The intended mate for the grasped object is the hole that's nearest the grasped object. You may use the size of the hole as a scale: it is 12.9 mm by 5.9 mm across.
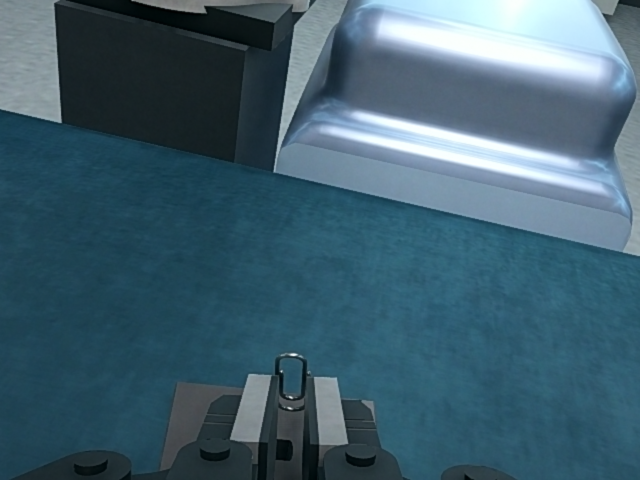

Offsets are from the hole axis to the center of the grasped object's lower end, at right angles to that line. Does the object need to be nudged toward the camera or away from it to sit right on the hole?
Toward it
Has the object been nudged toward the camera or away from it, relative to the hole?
Away from it
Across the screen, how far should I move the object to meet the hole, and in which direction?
4.2 mm to the left
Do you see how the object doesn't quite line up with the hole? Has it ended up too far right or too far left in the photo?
It's ended up too far right.
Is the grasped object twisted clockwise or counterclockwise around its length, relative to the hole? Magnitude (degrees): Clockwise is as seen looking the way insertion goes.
Clockwise, 3°
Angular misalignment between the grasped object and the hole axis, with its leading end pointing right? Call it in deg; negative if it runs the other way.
5
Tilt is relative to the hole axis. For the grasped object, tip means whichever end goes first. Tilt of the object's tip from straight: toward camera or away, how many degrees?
Away, 17°
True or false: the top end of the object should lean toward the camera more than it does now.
False
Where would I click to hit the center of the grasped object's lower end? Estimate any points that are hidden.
[291, 410]
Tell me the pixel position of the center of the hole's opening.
[265, 448]
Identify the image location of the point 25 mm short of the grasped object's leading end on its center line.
[292, 362]
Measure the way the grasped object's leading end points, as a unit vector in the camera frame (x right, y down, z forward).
[-0.04, 0.61, 0.79]
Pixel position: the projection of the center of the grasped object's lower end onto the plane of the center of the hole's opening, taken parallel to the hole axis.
[289, 418]
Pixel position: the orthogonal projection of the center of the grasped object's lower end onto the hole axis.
[267, 439]
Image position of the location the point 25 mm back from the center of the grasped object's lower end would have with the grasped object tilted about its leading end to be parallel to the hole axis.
[306, 336]
